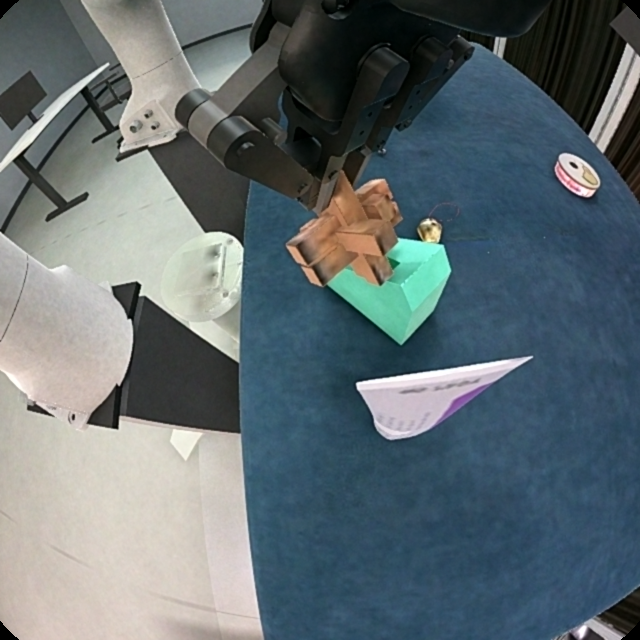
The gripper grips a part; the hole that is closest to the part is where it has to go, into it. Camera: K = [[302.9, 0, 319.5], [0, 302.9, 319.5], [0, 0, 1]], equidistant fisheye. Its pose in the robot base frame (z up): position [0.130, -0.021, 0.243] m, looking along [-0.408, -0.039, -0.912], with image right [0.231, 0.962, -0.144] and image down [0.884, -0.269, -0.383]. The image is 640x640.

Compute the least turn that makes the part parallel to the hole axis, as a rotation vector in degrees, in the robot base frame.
[0, -1, 0]
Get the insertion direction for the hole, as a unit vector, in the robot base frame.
[0.50, 0.24, -0.83]
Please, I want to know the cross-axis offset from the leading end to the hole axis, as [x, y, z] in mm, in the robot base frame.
[-9.0, 7.5, -3.3]
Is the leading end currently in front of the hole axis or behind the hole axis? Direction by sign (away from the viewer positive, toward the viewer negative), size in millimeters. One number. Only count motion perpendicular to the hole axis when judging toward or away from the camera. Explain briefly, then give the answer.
Leading end at (374, 274), hole at (381, 264)
Gap along the axis ≈ 0.3 mm
Pushed straight in, it lands at (374, 275)
Its miss has a component of 7.4 px toward the viewer
Scale that way ≈ 0.74 px/mm
Offset = 7.4 / 0.74 = 10.0 mm
=> -10.0
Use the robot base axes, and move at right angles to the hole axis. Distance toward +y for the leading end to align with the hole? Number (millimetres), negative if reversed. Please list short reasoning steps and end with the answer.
Move to the right ≈ 6.9 mm, along [-0.06, 0.97, 0.25]
Move away from the viewer ≈ 10.0 mm, along [-0.86, 0.08, -0.50]
y: 6.9 × 0.97 + 10.0 × 0.08 = 7.5 mm
=> 7.5
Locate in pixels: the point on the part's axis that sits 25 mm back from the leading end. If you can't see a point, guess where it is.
(359, 243)
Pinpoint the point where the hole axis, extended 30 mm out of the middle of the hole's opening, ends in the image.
(363, 227)
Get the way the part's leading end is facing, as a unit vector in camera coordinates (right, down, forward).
[0.47, 0.69, 0.55]
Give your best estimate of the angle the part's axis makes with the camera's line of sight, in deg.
59
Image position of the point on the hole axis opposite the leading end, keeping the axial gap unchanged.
(380, 263)
